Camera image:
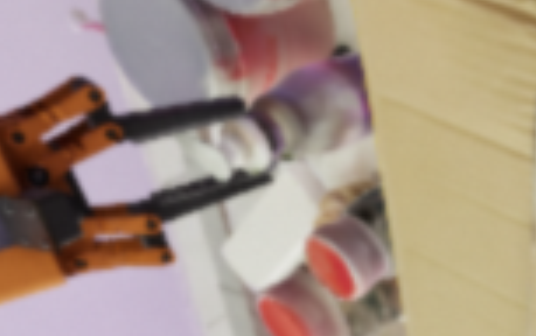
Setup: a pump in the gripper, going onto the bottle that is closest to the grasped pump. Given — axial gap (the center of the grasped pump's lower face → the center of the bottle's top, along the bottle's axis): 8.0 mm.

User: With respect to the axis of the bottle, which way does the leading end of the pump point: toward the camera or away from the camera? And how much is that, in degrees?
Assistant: Toward, 4°
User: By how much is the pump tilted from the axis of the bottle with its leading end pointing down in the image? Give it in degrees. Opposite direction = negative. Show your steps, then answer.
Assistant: Leading end at (250, 141)
20 mm back along its center line: (223, 154)
If it were straight, that would be at (223, 152)
The difference has a component of 2.2 px down in the image
At about 2.03 px/mm, that's 2.2 / 2.03 = 1.1 mm
Its tail end leans asin(1.1 / 20) = 3° that way, so its leading end points up in the image
Answer: -3
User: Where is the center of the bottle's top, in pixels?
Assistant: (260, 136)
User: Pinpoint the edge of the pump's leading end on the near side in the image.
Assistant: (265, 135)
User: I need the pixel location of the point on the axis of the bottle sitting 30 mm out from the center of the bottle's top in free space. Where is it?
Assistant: (220, 152)
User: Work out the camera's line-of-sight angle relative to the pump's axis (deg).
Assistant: 56°
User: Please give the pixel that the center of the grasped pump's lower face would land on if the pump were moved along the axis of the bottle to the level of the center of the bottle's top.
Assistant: (261, 137)
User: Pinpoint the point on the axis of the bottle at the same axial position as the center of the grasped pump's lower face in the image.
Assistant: (250, 140)
